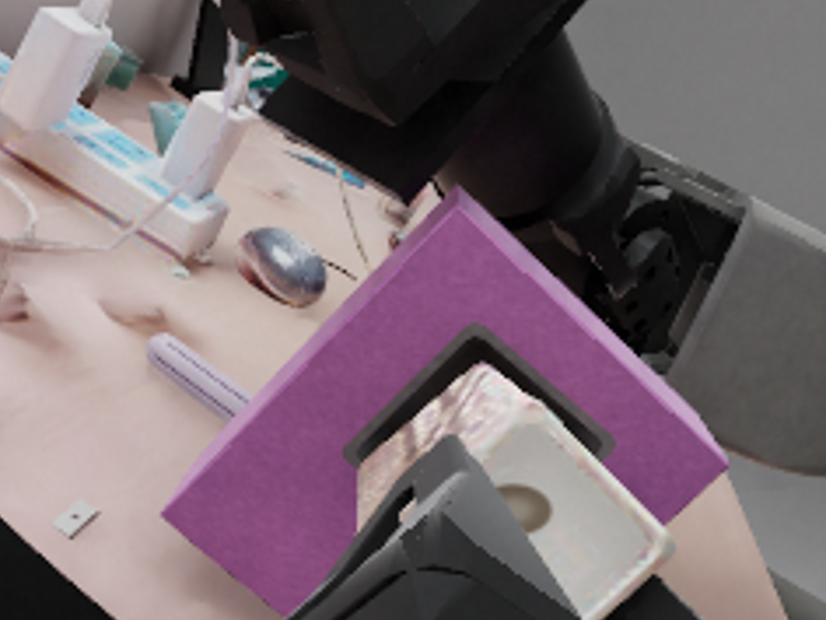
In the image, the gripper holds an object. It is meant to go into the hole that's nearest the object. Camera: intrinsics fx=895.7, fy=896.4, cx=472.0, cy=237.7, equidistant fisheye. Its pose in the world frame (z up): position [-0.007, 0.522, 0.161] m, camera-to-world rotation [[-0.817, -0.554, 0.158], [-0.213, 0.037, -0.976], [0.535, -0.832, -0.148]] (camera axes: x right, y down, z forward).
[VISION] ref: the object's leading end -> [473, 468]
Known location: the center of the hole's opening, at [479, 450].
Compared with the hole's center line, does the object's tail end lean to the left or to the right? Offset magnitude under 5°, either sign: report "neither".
right
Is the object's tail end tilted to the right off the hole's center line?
yes
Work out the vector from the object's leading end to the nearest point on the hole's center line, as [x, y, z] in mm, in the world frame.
[-5.2, -1.5, -5.2]
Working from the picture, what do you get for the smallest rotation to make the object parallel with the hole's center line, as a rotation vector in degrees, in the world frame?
[-10, -3, -5]
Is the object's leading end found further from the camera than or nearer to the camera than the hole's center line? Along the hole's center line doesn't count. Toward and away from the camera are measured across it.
nearer
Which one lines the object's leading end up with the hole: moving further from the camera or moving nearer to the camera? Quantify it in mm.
7.4 mm further
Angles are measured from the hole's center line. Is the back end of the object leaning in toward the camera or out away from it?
toward
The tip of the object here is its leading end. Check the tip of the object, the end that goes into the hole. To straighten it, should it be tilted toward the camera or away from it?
Toward the camera
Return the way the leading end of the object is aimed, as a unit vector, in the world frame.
[0.34, -0.92, -0.18]
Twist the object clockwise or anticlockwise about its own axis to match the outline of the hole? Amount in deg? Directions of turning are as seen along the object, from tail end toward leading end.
6° anticlockwise
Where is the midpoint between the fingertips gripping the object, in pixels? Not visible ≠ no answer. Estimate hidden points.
[525, 520]
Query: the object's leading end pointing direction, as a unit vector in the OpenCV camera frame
[-0.18, -0.08, 0.98]
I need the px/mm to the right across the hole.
4.0
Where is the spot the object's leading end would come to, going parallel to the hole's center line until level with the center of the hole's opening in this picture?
[472, 424]
